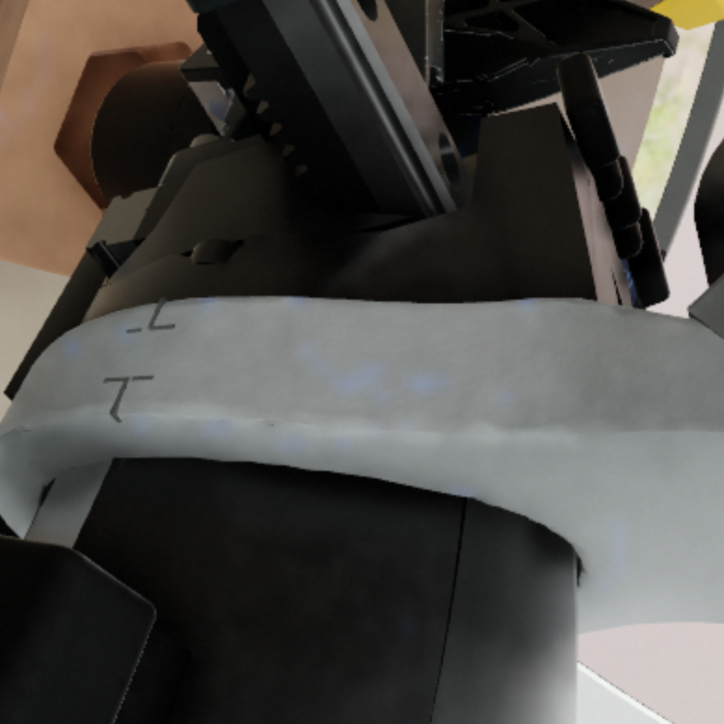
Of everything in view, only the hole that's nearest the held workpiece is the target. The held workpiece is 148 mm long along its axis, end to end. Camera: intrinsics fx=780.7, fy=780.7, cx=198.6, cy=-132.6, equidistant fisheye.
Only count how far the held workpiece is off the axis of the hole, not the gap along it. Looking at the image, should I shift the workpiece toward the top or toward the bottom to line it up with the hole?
Shift it toward the top of the image.
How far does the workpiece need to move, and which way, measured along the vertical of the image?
3.5 mm toward the top
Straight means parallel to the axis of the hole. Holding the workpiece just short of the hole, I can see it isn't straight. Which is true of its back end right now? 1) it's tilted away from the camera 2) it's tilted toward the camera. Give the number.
1
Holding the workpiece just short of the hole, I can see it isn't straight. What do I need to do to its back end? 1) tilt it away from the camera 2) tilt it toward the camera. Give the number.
2
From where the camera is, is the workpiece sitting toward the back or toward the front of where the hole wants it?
front
